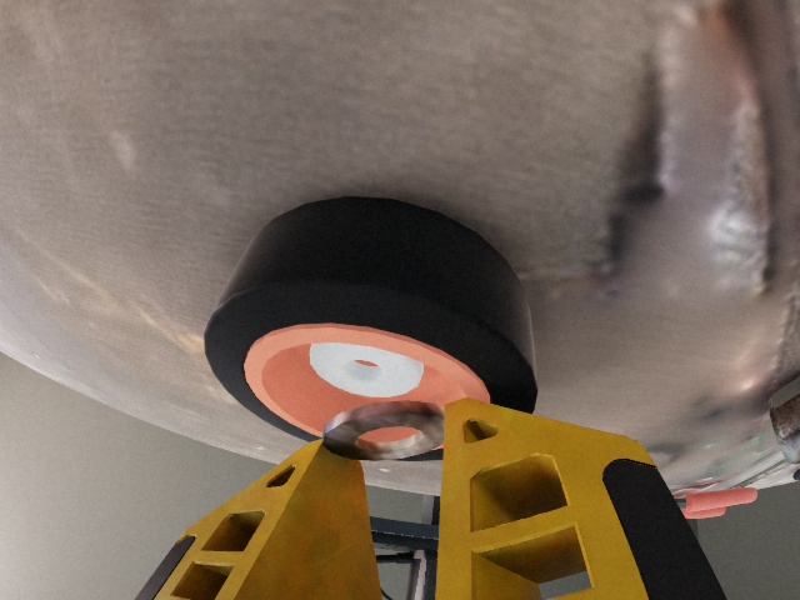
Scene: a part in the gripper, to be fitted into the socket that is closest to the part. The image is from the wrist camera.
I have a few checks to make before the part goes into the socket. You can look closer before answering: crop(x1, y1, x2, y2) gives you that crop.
crop(200, 60, 630, 490)
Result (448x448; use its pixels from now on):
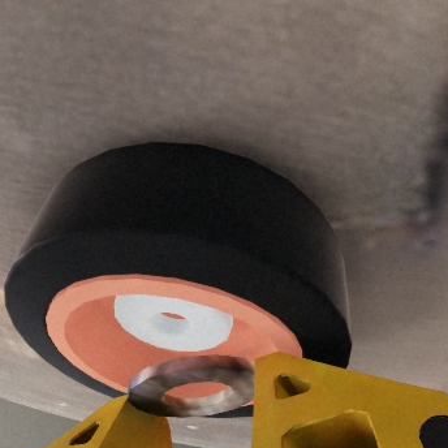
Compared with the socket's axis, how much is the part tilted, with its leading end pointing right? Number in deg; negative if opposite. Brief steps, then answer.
Leading end at [196, 385]
10 mm back along its center line: [202, 436]
If it were straight, that would be at [188, 436]
The difference has a component of 13.0 px right
At about 5.63 px/mm, that's 13.0 / 5.63 = 2.3 mm
Its rear end leans asin(2.3 / 10) = 13° that way, so its leading end points left
Answer: -13
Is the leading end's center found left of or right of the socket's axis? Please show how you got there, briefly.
Leading end at [196, 385], socket at [170, 362]
Gap along the axis ≈ 4.1 mm
Pushed straight in, it lands at [199, 366]
Its miss has a component of 29.2 px right
Scale that way ≈ 5.19 px/mm
Offset = 29.2 / 5.19 = 5.6 mm
Answer: right
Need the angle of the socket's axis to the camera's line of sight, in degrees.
66°
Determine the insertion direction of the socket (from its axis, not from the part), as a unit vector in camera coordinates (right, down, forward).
[0.12, -0.75, 0.65]
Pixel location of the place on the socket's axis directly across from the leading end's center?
[166, 381]
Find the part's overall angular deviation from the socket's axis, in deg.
13°
